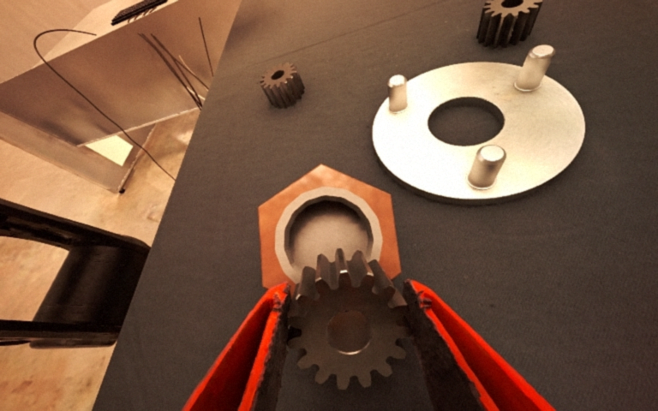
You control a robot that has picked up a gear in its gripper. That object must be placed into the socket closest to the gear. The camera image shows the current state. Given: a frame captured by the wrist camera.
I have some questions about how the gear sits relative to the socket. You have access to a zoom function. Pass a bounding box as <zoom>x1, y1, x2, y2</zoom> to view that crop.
<zoom>130, 21, 520, 411</zoom>
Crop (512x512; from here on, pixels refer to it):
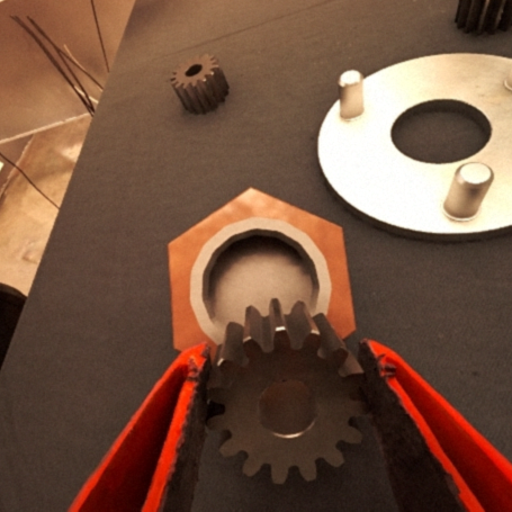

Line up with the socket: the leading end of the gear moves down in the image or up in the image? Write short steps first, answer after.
Leading end at (280, 359), socket at (260, 286)
Gap along the axis ≈ 7.0 mm
Pushed straight in, it lands at (278, 355)
Its miss has a component of 68.6 px down in the image
Scale that way ≈ 2.85 px/mm
Offset = 68.6 / 2.85 = 24.1 mm
Answer: up

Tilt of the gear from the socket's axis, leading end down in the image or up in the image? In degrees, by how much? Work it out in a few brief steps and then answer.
Leading end at (280, 359)
20 mm back along its center line: (285, 395)
If it were straight, that would be at (285, 377)
The difference has a component of 19.3 px down in the image
At about 3.91 px/mm, that's 19.3 / 3.91 = 4.9 mm
Its rear end leans asin(4.9 / 20) = 14° that way, so its leading end points up in the image
Answer: up, 14°

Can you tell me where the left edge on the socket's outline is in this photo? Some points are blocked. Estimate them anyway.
(201, 286)

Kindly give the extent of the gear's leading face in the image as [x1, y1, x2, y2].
[217, 298, 343, 418]

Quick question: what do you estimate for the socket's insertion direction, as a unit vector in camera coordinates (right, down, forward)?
[-0.01, 0.14, 0.99]

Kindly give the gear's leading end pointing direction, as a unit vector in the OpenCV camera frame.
[-0.02, -0.11, 0.99]

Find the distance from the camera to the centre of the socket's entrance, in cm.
11.6 cm
